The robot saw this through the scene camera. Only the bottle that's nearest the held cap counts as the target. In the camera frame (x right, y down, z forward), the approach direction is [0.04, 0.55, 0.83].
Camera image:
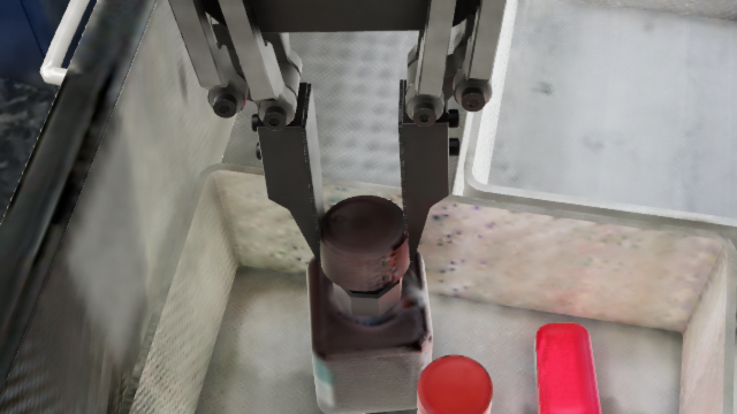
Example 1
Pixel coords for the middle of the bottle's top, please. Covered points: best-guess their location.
(367, 268)
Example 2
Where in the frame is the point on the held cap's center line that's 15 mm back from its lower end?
(363, 224)
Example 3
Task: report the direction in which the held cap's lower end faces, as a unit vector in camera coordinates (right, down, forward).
[0.05, 0.73, 0.68]
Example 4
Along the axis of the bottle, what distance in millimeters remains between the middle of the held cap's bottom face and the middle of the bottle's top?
9 mm
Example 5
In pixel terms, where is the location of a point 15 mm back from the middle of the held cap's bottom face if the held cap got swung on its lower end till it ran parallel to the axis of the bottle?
(363, 233)
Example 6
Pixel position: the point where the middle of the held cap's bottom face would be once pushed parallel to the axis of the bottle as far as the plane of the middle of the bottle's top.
(366, 274)
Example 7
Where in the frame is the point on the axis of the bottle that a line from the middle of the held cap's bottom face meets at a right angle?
(366, 253)
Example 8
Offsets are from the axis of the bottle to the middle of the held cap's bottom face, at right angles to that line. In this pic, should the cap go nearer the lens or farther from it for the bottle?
Farther
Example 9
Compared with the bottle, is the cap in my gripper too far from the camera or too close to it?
It's too close to the camera.
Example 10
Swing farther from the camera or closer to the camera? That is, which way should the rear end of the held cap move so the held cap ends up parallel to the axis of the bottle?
Closer
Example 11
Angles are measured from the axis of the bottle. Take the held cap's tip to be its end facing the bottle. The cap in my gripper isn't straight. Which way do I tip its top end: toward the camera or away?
Toward the camera.
